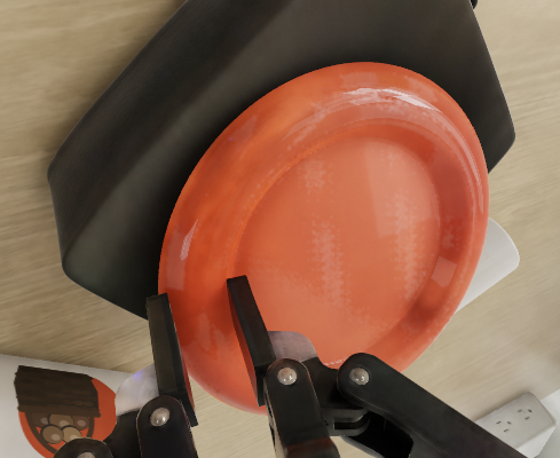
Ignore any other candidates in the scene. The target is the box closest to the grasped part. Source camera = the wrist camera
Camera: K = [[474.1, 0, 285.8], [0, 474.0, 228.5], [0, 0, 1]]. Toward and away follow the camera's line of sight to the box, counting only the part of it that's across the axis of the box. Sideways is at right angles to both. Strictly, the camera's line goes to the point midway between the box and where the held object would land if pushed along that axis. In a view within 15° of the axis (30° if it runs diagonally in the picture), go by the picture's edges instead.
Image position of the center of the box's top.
(331, 195)

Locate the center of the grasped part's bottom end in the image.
(343, 257)

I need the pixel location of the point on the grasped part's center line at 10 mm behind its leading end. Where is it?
(358, 267)

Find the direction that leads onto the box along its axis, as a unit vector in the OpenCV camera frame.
[-0.45, -0.54, 0.71]

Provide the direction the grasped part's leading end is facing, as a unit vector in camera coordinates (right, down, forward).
[-0.45, -0.35, 0.82]

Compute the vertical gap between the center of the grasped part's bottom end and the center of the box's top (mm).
17.4

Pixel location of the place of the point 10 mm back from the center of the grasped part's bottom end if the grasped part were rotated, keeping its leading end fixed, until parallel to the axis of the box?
(357, 272)

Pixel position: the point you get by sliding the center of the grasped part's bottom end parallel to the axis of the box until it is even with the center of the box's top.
(321, 233)

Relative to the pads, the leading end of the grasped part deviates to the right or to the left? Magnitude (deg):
9° left

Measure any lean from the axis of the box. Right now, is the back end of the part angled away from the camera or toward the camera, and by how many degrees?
Toward the camera, 10 degrees

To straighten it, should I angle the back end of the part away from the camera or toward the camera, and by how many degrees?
Away from the camera, 10 degrees

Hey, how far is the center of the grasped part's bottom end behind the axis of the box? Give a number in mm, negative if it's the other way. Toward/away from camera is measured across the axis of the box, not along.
12.0

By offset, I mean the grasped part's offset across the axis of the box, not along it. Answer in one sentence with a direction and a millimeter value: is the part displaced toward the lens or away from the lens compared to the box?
It is displaced 12.0 mm away from the lens.

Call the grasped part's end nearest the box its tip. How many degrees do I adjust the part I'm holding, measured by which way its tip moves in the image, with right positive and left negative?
8°

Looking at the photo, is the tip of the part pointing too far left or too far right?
It's pointing too far left.
